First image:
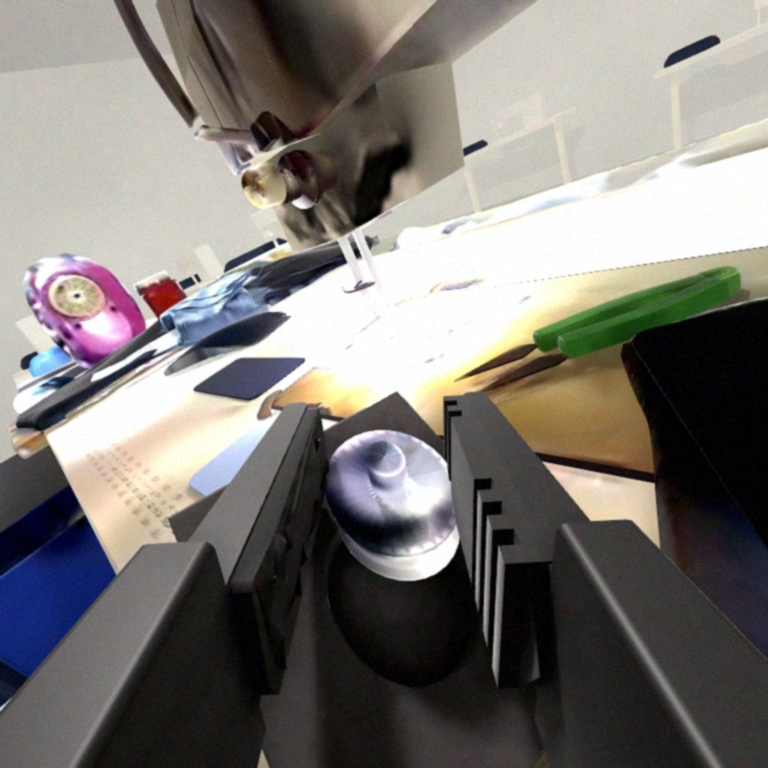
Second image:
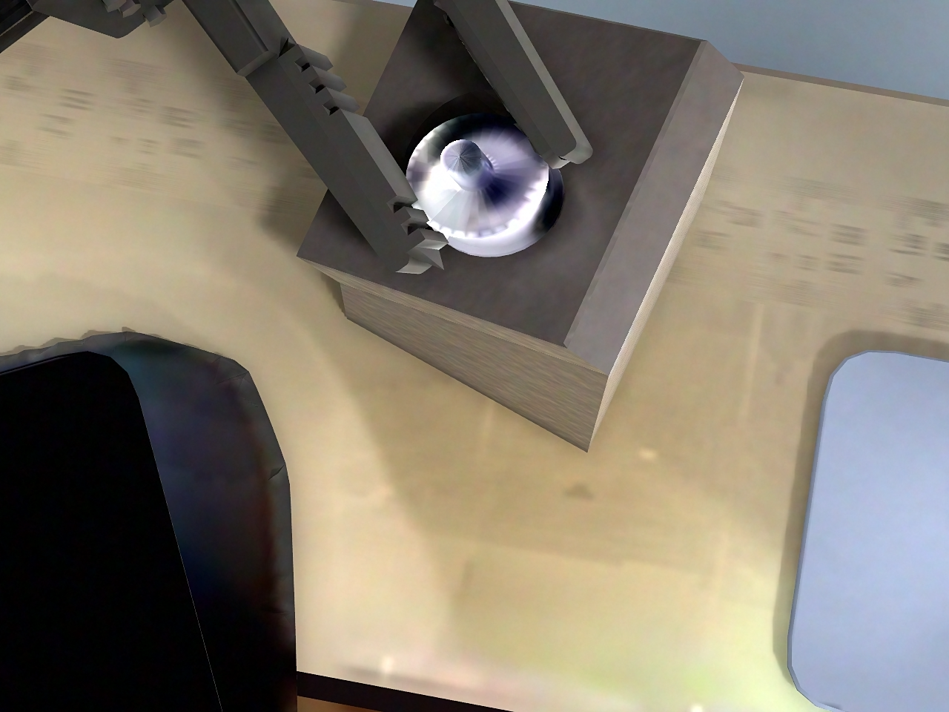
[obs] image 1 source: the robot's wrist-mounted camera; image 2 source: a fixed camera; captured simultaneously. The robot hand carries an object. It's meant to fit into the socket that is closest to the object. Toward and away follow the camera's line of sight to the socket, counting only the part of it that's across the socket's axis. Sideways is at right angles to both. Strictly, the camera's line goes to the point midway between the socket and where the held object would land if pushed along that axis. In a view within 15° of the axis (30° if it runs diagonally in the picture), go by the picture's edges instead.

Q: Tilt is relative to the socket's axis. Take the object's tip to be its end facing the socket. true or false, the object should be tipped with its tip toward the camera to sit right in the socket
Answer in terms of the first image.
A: false
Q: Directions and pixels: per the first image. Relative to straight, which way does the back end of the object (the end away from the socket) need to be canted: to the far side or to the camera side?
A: Camera side
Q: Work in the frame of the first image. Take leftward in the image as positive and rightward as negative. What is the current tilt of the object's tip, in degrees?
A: -10°
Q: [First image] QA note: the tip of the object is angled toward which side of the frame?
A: Right
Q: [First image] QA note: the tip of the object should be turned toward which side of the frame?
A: Left
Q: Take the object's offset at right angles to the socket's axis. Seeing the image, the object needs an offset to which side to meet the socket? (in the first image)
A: The right
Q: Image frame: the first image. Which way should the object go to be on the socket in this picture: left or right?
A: right
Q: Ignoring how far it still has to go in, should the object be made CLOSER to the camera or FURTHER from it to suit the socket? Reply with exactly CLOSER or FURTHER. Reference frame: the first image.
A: CLOSER
